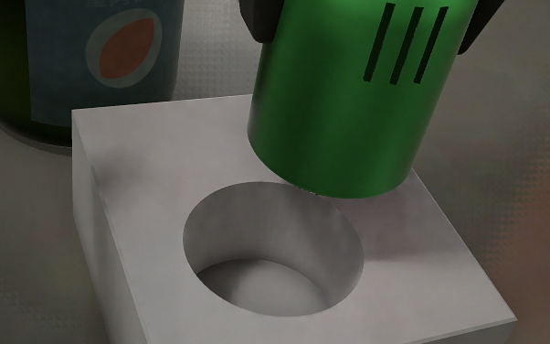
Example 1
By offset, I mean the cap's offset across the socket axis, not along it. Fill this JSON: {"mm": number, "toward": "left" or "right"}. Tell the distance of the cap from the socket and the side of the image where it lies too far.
{"mm": 6.0, "toward": "right"}
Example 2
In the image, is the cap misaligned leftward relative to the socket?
No
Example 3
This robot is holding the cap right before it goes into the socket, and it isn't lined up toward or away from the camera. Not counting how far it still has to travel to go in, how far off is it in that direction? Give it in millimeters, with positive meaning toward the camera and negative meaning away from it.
-15.2 mm
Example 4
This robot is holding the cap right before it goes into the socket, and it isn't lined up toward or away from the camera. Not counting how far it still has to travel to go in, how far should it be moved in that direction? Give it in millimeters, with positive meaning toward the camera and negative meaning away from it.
+15.2 mm
